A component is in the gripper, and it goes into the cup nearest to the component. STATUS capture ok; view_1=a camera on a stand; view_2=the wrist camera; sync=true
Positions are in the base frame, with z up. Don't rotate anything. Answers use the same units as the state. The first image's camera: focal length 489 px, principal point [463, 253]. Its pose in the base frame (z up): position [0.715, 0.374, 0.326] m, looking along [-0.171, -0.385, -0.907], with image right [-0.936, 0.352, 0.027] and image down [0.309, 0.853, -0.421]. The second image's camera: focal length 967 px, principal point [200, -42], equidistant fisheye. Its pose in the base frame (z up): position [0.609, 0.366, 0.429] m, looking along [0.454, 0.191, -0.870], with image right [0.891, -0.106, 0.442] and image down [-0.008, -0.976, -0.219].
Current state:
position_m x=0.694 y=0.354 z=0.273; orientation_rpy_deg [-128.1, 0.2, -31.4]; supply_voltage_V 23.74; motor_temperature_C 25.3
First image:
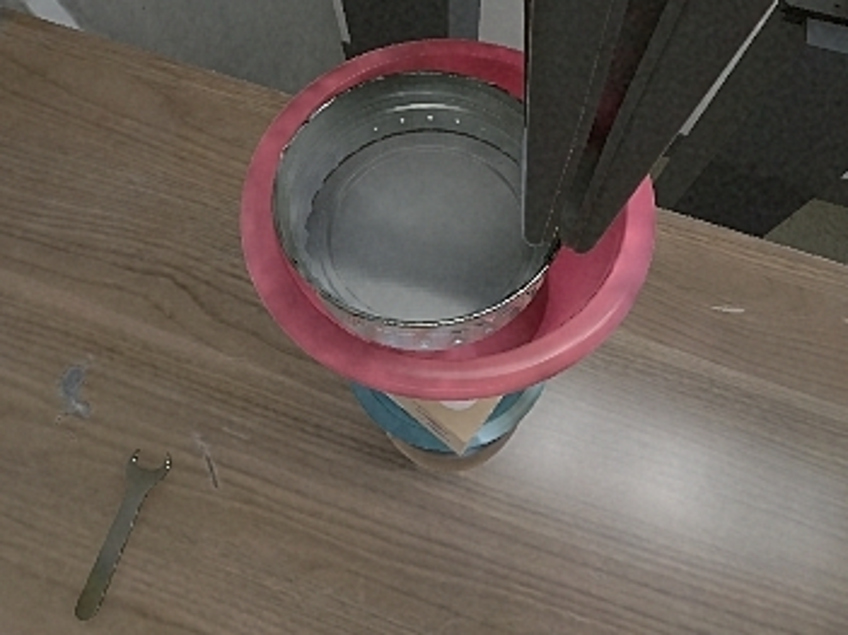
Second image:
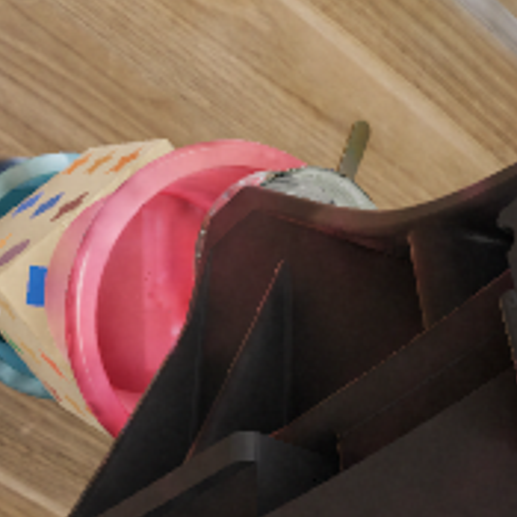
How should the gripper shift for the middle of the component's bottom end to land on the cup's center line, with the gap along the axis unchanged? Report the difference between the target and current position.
x=-0.007 y=-0.010 z=0.000
